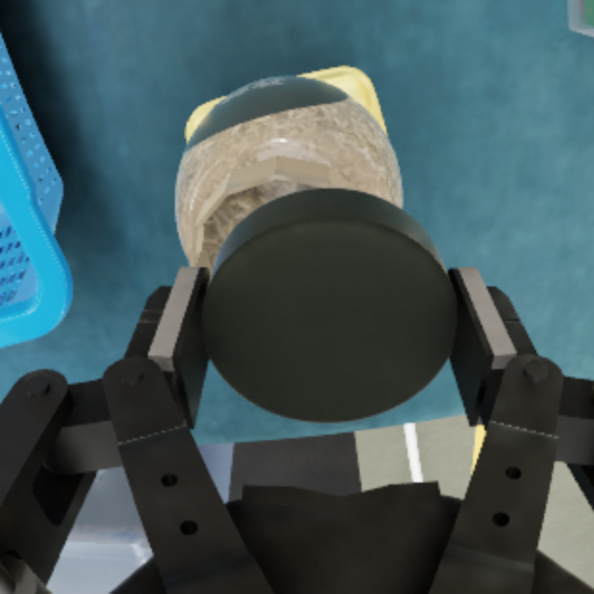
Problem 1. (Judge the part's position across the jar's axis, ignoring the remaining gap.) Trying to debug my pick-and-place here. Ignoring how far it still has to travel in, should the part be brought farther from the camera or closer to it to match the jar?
Closer
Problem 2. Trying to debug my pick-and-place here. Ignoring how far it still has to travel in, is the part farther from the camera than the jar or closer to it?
Farther
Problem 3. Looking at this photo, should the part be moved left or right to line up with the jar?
It should be moved left.
